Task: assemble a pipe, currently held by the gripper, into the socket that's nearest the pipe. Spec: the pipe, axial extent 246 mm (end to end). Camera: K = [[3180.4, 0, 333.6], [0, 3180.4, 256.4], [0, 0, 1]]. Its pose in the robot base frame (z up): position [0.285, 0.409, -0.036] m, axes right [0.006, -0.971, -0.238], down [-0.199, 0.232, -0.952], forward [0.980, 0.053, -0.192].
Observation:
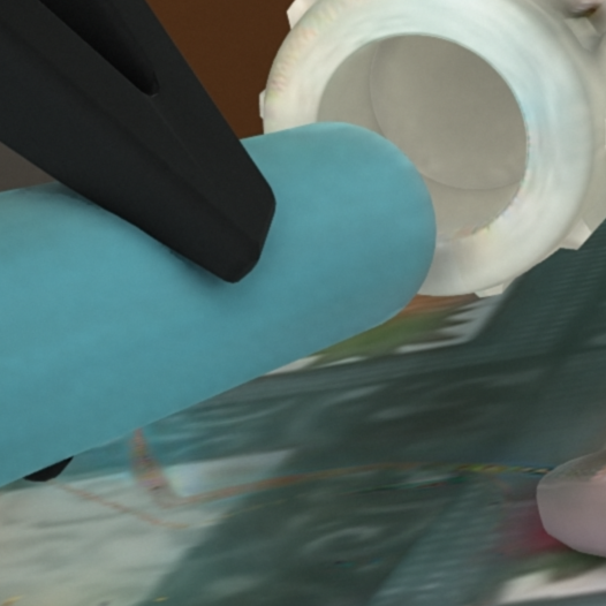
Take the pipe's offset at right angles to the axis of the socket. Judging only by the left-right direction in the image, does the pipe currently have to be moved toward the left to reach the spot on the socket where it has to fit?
No
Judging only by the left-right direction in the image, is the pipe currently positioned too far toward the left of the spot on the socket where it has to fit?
Yes
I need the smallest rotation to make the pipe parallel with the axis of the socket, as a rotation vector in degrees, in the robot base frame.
[-4, -10, -1]
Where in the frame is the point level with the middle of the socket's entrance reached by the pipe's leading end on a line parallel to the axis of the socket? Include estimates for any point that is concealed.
[389, 177]
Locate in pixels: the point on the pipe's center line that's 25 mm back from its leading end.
[238, 260]
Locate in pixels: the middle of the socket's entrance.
[419, 139]
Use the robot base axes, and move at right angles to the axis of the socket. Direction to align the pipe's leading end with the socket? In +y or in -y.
-y
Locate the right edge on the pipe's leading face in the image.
[437, 239]
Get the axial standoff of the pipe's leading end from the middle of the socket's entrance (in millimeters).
16.5
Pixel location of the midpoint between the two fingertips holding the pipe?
[164, 344]
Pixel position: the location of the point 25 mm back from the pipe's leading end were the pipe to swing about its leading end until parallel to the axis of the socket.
[243, 312]
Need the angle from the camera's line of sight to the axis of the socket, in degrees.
24.9
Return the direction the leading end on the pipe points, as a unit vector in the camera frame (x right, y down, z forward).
[0.35, -0.13, 0.93]
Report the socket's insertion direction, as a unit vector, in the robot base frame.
[0.93, -0.35, 0.05]
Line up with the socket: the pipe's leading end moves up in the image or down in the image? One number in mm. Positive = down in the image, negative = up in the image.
-4.4
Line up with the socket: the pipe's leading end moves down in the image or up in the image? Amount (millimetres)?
4.4 mm up
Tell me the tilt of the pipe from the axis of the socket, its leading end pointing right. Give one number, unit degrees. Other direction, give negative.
1.5
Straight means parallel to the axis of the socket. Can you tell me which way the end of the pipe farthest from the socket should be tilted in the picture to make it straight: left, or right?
Right
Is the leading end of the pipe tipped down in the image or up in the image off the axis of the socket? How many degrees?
11.0 deg down
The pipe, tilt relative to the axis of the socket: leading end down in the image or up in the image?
down
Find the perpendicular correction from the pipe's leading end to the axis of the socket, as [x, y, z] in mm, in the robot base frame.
[-1.7, -3.9, 3.3]
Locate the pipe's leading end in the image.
[335, 227]
